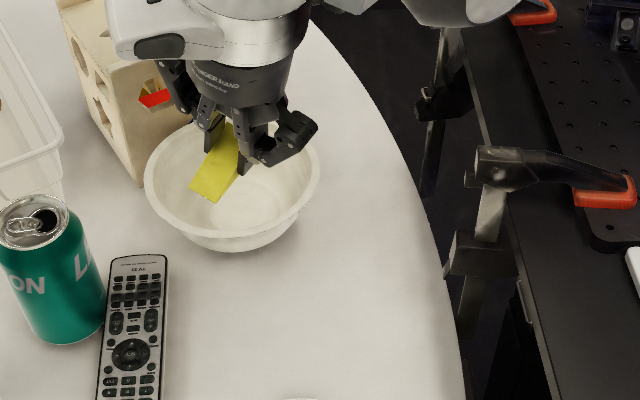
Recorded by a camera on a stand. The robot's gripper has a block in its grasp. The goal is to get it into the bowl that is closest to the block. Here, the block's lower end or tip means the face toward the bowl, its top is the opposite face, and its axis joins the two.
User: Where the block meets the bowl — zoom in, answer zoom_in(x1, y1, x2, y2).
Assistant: zoom_in(20, 30, 380, 390)
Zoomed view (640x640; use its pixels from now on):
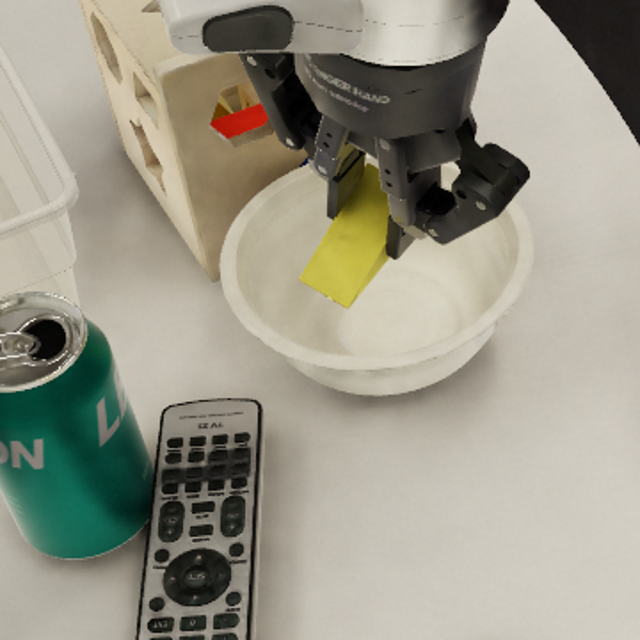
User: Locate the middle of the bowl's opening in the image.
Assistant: [378, 250]
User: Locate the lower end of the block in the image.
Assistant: [361, 249]
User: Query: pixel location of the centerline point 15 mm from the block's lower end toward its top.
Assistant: [357, 232]
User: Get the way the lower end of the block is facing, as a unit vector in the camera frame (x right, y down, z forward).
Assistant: [0.03, 0.48, 0.88]
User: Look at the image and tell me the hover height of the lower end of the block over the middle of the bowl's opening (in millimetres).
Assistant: 11.4 mm
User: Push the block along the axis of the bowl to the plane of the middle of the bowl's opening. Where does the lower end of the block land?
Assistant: [363, 265]
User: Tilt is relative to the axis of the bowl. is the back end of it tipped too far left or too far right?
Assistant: left
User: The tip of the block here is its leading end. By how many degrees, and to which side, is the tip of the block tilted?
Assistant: 3° to the right
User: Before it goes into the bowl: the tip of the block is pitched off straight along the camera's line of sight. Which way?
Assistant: Away from the lens
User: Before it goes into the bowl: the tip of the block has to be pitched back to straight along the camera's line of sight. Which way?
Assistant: Toward the lens
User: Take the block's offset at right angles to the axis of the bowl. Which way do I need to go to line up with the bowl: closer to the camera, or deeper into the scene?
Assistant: Deeper into the scene.
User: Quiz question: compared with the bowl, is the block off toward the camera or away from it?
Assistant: Toward it
